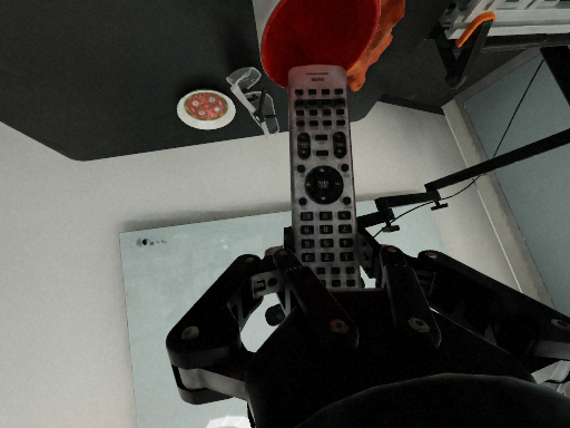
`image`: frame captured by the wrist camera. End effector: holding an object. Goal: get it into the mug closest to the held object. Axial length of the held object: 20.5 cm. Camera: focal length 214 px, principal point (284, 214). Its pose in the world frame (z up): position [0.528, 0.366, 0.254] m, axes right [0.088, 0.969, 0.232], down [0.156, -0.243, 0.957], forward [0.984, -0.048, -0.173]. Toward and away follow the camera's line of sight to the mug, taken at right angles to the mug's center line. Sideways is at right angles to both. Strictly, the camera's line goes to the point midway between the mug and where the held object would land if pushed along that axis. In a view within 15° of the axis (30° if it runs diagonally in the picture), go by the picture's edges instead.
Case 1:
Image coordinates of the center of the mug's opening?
(318, 46)
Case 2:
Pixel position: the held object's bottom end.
(315, 70)
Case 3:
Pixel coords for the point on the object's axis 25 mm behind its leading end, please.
(316, 97)
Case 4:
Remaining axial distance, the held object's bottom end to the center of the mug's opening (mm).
2.8 mm
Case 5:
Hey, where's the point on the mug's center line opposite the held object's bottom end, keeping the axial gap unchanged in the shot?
(319, 49)
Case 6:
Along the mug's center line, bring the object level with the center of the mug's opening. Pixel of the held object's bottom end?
(314, 67)
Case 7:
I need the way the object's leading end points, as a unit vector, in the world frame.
[-0.03, 0.21, -0.98]
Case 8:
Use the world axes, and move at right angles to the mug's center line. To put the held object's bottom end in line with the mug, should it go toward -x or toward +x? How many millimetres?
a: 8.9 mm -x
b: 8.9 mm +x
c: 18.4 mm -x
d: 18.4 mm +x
c
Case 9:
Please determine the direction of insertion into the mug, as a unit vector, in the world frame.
[0.00, 0.00, -1.00]
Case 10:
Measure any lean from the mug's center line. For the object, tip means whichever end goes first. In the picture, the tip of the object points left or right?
right
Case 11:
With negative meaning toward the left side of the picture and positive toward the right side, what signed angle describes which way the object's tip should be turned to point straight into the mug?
-12°
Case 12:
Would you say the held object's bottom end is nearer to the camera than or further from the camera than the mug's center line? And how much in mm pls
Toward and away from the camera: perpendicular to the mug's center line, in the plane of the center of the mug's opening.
further, 16.9 mm
